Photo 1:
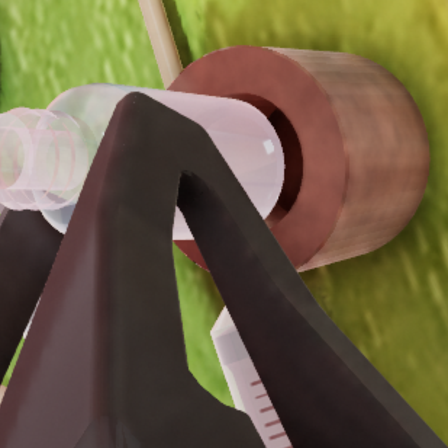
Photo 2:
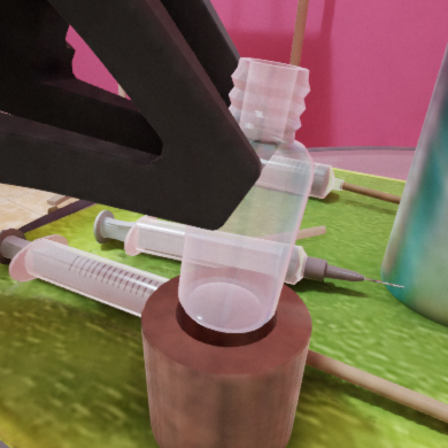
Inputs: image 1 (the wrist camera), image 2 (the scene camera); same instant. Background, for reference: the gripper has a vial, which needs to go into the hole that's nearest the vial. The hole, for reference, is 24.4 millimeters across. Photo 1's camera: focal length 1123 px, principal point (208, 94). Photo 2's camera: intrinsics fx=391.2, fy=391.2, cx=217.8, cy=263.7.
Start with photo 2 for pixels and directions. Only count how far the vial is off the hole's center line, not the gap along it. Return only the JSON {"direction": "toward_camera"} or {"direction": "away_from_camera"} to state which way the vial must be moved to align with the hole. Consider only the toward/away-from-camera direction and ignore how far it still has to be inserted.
{"direction": "toward_camera"}

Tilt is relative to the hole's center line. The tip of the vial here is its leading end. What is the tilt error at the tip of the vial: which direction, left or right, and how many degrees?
Left, 7°

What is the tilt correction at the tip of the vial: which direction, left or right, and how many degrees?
Right, 7°

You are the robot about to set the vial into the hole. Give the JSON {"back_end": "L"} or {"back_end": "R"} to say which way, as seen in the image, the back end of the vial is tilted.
{"back_end": "R"}
